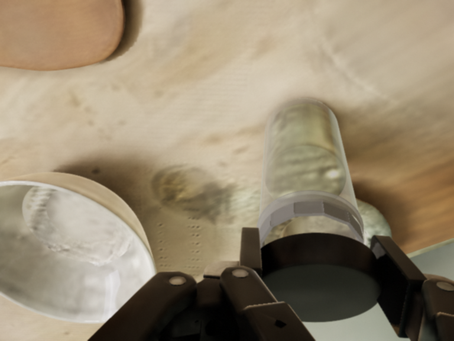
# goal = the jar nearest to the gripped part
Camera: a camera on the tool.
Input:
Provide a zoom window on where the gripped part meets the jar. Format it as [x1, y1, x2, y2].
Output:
[180, 151, 370, 341]
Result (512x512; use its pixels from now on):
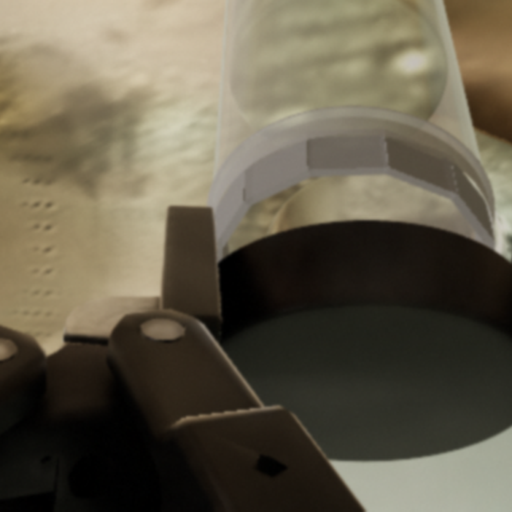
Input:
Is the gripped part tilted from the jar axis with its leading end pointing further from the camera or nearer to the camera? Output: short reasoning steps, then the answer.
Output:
If it were straight, the gripped part would be seen about 49° from end-on
It's seen about 60° from end-on
Its rear end leans 60 - 49 = 11° further from the camera, so its leading end points nearer to the camera
Final answer: Nearer
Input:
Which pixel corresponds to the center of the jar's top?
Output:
[352, 272]
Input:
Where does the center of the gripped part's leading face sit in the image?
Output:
[356, 313]
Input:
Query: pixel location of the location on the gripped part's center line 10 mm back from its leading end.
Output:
[362, 375]
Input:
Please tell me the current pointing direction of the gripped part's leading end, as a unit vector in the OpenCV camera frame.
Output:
[0.07, -0.73, 0.68]
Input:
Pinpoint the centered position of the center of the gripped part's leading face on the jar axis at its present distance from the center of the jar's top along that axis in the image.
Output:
[355, 310]
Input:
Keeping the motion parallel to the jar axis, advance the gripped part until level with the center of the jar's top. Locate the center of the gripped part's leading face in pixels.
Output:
[353, 275]
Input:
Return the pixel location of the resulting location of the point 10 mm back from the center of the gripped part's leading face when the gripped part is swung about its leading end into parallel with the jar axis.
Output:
[362, 367]
